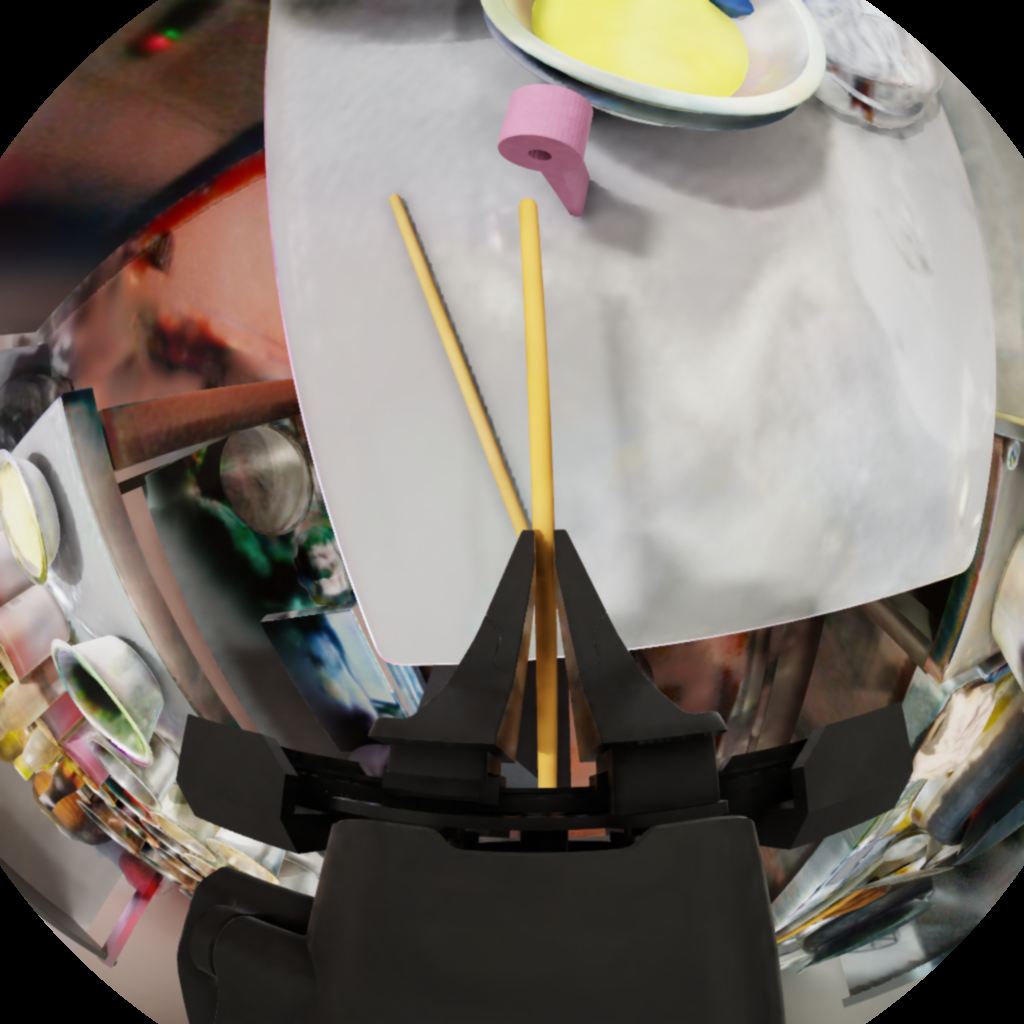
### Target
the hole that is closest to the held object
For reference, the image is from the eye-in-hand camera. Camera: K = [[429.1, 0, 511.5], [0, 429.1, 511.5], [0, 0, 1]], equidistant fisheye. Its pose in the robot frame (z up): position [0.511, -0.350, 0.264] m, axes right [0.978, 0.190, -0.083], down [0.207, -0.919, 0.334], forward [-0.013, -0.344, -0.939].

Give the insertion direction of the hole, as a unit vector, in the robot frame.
[0.00, 1.00, 0.00]
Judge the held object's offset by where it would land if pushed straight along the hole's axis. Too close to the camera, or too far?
Too close.
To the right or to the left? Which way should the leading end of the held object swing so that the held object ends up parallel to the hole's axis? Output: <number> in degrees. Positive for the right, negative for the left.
13
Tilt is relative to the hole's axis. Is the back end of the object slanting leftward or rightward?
It slants rightward.
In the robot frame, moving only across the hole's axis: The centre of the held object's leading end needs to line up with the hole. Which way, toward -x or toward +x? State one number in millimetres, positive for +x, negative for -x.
-0.1
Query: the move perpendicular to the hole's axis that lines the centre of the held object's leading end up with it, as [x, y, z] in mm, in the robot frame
[-0.1, 0.0, -5.9]
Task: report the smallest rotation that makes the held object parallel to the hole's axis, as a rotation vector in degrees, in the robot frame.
[10, 0, -14]
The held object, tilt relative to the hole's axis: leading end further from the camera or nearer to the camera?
Further
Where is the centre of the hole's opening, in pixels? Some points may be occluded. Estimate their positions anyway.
(539, 155)
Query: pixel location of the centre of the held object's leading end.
(527, 201)
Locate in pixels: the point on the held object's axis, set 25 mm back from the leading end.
(531, 261)
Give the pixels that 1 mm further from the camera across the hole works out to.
1.1
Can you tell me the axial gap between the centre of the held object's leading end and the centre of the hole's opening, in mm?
23.9 mm
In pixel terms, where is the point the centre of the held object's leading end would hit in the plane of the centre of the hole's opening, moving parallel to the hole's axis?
(539, 148)
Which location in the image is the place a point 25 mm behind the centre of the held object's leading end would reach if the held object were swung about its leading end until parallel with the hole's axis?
(514, 264)
